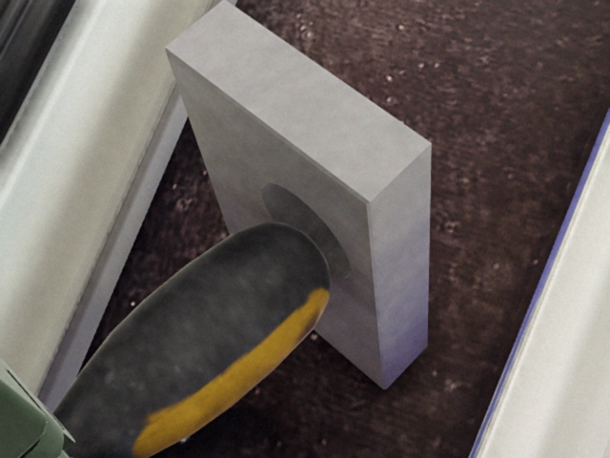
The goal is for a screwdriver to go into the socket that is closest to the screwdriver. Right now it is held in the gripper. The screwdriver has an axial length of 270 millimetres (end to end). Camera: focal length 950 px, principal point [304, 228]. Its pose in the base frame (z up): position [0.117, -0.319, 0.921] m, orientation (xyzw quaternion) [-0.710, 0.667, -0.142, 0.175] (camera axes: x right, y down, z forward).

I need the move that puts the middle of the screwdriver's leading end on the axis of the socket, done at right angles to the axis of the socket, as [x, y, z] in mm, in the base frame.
[1.8, 2.1, 4.7]

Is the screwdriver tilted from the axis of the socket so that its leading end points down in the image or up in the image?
Down

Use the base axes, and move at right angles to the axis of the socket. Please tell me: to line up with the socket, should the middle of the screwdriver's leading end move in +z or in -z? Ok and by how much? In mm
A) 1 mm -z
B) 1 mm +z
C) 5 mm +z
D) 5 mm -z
C

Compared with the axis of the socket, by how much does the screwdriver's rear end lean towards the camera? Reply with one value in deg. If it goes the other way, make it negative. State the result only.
4

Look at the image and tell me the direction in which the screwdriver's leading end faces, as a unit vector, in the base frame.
[0.74, -0.66, -0.09]

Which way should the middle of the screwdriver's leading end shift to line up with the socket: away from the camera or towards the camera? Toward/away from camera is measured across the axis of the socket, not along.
Towards

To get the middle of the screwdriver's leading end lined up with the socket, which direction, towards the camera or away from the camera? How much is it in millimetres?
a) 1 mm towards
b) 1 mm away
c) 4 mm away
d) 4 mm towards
d

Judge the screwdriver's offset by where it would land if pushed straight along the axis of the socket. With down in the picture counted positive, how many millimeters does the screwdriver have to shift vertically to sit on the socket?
-4 mm

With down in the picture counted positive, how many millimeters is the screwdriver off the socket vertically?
4 mm
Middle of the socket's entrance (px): [305, 231]
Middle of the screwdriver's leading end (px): [311, 248]
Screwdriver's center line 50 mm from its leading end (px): [155, 381]
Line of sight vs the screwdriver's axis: 69°
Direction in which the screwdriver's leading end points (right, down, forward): [0.72, -0.60, 0.36]
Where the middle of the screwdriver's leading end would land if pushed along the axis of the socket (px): [313, 246]
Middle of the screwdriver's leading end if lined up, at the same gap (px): [303, 233]
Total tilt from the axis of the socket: 5°
